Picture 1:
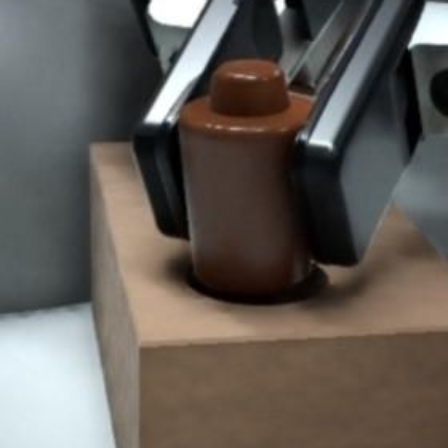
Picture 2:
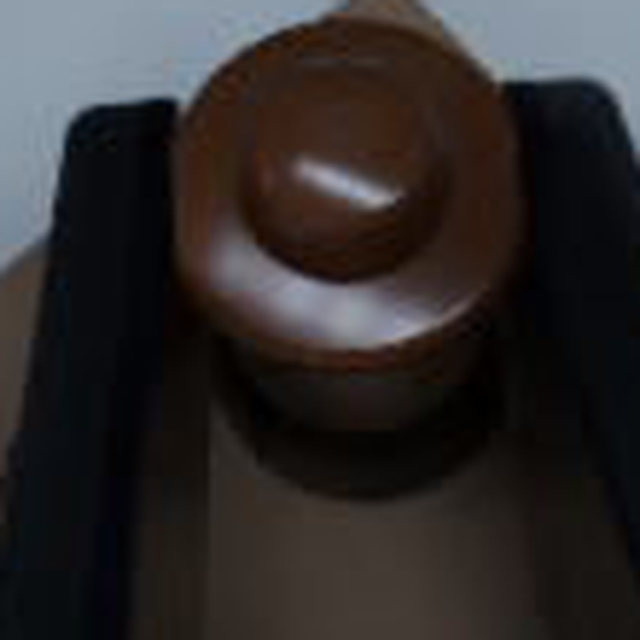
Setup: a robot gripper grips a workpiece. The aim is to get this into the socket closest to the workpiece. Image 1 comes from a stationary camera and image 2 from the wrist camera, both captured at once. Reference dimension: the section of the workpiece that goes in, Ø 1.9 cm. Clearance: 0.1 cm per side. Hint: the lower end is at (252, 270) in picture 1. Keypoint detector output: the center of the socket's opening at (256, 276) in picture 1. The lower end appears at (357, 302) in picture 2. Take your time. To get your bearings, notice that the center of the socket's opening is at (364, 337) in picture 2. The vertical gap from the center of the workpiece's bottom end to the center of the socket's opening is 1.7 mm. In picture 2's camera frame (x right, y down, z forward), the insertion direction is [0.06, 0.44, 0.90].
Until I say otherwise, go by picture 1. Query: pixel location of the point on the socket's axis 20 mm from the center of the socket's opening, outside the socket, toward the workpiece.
(260, 144)
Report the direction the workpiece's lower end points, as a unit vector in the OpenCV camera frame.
[0.03, 0.93, 0.37]
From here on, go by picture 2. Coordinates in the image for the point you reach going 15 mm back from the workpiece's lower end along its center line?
(349, 233)
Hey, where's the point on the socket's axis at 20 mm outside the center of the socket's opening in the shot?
(345, 267)
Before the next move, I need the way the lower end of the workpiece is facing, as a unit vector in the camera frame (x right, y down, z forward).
[0.03, 0.49, 0.87]
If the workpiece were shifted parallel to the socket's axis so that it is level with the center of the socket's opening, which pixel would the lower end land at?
(358, 308)
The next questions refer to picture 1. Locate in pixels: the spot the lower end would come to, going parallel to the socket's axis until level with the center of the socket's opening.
(252, 281)
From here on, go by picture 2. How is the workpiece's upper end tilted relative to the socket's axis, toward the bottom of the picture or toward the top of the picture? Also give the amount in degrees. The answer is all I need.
3° up
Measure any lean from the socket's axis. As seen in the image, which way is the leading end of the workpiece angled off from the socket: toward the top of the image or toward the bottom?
bottom
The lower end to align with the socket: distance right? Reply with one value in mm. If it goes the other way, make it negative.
0
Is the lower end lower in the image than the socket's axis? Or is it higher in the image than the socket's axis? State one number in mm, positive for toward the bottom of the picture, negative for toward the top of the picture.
-2
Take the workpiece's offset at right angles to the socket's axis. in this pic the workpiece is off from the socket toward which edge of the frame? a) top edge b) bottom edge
a
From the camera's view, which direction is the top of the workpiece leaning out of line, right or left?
Right
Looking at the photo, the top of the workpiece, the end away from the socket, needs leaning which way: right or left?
left
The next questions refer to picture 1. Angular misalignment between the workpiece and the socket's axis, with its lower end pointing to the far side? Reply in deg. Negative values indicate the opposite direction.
+2
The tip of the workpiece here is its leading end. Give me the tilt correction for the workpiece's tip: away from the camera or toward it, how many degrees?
Toward the camera, 2°
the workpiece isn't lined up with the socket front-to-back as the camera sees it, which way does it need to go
back, away from the camera
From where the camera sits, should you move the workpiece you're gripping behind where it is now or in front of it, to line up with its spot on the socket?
Behind
